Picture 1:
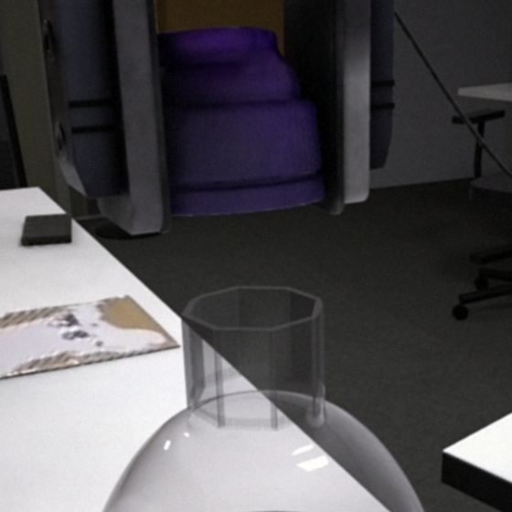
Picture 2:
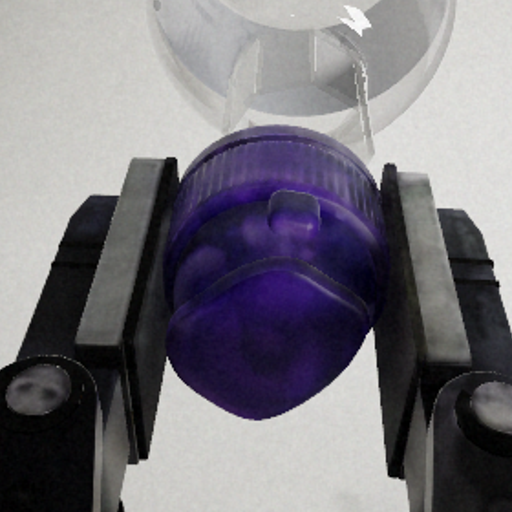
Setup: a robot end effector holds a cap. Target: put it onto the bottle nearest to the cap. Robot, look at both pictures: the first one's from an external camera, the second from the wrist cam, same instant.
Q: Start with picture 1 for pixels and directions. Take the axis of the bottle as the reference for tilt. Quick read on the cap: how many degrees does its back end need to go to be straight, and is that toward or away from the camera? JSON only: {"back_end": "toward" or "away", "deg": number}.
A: {"back_end": "toward", "deg": 7}
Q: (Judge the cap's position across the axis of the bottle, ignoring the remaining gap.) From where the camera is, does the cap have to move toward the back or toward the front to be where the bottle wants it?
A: back
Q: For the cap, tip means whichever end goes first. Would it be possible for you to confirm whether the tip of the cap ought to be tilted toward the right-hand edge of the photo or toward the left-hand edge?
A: It ought to be tilted toward the left-hand edge.
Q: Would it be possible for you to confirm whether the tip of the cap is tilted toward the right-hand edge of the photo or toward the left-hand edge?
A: It is tilted toward the right-hand edge.
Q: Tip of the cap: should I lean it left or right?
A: Left.
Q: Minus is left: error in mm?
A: -2.8 mm
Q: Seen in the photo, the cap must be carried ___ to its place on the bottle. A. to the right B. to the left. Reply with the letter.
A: A
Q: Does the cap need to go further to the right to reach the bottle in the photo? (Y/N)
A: Y
